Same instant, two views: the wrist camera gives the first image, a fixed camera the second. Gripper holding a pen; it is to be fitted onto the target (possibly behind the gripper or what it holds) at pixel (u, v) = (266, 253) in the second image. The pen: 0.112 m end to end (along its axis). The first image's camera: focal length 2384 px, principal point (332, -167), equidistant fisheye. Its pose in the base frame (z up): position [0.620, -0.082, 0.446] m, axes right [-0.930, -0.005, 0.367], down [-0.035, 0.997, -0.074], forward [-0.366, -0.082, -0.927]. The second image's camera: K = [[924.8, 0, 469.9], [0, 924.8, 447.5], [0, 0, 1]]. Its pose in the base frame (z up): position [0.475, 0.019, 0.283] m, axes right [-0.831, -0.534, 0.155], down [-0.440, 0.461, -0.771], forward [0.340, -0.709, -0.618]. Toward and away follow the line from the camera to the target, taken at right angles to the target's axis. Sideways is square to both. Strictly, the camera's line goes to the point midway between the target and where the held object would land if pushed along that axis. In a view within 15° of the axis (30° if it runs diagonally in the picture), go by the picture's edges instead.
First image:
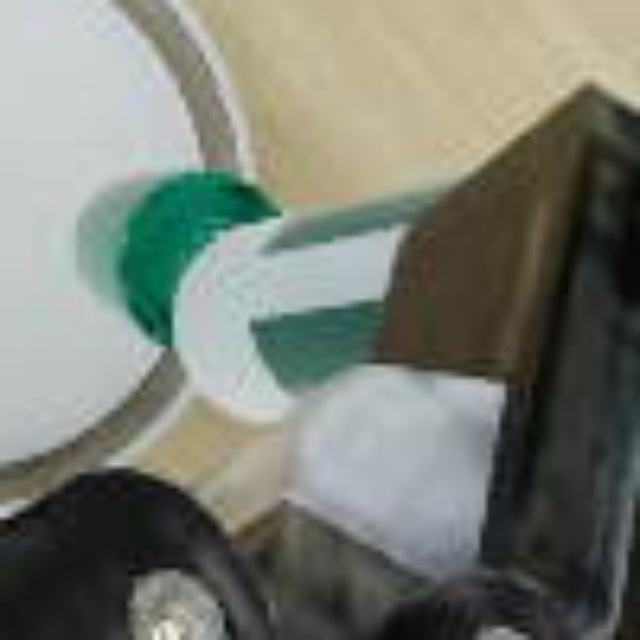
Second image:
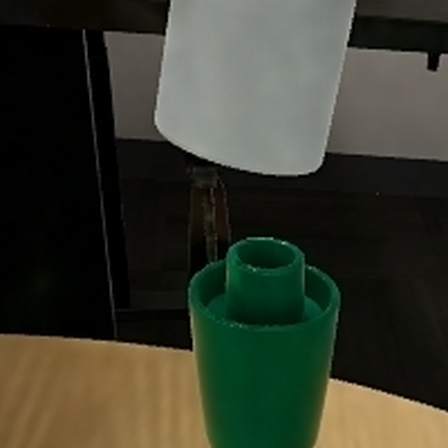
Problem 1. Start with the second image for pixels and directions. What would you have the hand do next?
Swing the pen's tail end 9° to the left and 5° toward the viewer, pivoting on its leading end. Move the pen 3.1 mm to the right and 1.8 mm away from the viewer. Then push it straight on.
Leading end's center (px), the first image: (264, 323)
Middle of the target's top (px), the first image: (224, 270)
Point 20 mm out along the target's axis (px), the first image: (298, 292)
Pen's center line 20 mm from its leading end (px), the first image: (356, 307)
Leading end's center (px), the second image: (240, 144)
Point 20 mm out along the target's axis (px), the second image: (269, 88)
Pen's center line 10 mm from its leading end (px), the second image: (256, 52)
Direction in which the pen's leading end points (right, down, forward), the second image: [-0.29, 0.82, 0.50]
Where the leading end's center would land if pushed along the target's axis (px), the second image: (239, 259)
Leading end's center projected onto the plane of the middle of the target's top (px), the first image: (214, 305)
